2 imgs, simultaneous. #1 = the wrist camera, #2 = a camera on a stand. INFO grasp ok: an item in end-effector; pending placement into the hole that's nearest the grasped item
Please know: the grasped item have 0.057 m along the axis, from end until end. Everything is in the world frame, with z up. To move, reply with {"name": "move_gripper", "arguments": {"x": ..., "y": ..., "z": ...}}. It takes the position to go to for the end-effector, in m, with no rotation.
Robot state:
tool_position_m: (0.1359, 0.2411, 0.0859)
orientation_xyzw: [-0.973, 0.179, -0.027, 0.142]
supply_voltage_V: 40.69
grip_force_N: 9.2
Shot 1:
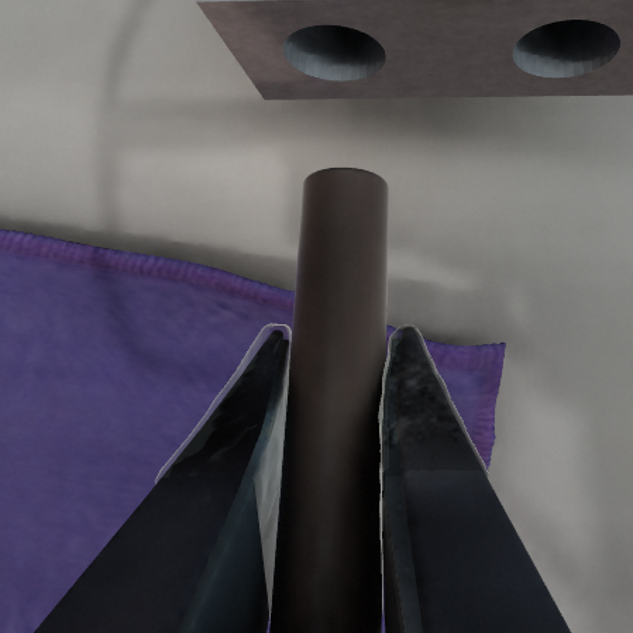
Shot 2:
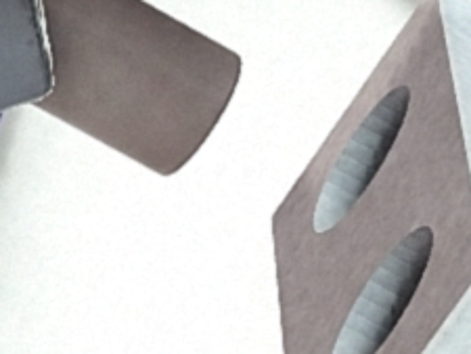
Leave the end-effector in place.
{"name": "move_gripper", "arguments": {"x": 0.1359, "y": 0.2411, "z": 0.0859}}
